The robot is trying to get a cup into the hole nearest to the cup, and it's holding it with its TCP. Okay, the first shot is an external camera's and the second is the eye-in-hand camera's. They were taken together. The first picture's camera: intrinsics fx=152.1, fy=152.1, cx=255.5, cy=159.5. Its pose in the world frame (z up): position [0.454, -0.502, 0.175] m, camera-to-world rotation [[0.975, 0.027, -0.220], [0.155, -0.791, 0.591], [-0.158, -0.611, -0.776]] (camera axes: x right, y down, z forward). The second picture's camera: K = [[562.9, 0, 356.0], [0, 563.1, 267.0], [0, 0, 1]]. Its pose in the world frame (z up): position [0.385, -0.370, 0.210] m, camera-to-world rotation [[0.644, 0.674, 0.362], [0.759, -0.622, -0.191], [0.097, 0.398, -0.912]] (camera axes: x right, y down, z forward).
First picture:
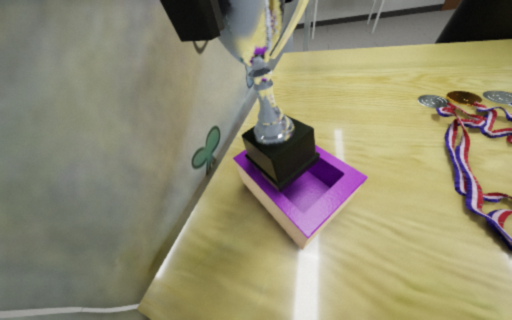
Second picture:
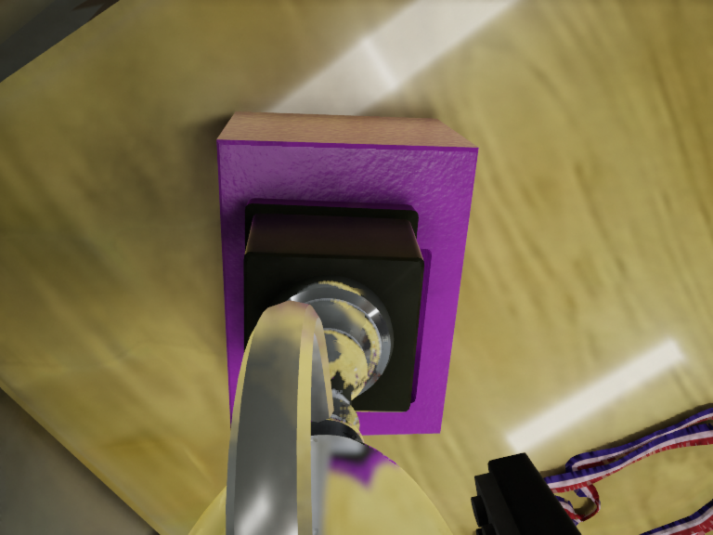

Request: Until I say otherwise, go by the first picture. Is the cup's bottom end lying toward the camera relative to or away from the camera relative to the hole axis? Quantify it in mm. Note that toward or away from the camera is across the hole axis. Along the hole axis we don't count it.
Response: Away, 8.8 mm
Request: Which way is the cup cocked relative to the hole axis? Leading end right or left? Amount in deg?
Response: Right, 5°
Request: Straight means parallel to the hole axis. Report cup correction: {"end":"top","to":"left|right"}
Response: {"end":"top","to":"right"}
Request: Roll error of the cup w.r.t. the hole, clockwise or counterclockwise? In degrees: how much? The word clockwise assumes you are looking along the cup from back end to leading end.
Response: Clockwise, 1°
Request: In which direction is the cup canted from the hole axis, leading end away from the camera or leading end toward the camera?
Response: Toward
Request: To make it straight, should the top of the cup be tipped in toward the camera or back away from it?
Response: It should be tipped 2 degrees in toward the camera.
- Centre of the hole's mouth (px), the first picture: (298, 171)
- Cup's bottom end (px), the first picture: (280, 159)
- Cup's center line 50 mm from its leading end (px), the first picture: (272, 114)
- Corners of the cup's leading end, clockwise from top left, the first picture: (246, 160), (280, 135), (320, 159), (280, 193)
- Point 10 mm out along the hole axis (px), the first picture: (299, 165)
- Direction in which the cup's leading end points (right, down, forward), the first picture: [0.24, 0.64, 0.73]
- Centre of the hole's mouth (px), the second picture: (342, 331)
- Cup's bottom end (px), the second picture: (328, 287)
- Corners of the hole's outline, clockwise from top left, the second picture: (257, 247), (432, 248), (415, 403), (260, 406)
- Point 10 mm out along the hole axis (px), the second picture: (344, 347)
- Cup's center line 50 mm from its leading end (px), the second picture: (333, 368)
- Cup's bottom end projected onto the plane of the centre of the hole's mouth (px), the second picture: (327, 279)
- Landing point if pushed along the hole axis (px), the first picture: (280, 163)
